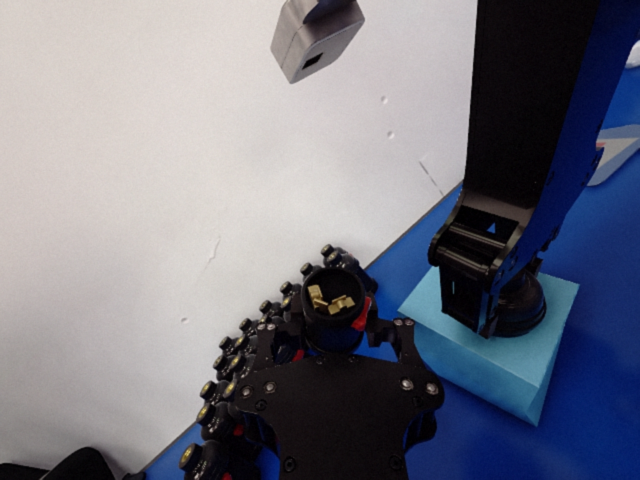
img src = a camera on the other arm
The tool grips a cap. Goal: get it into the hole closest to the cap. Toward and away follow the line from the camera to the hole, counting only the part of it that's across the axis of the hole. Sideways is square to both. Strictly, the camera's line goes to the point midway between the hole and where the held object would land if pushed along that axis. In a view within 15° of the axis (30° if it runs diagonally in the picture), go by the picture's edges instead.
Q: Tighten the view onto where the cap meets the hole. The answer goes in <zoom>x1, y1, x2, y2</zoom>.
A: <zoom>440, 220, 610, 390</zoom>
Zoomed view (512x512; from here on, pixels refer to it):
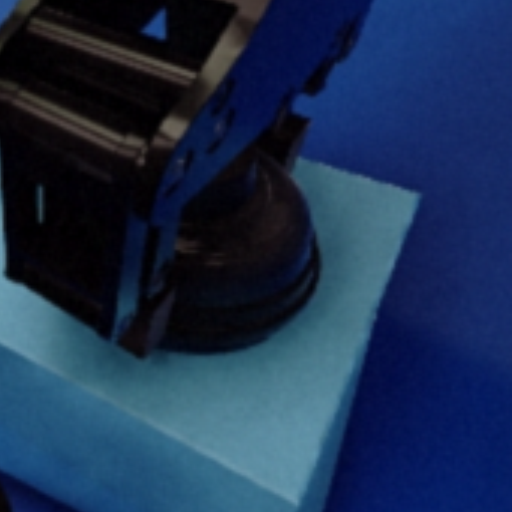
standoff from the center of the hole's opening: 1.7 mm
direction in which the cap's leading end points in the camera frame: [0.34, 0.76, 0.56]
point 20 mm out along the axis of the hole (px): [176, 189]
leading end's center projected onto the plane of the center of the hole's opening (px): [179, 257]
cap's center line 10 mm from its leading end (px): [183, 219]
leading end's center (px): [180, 251]
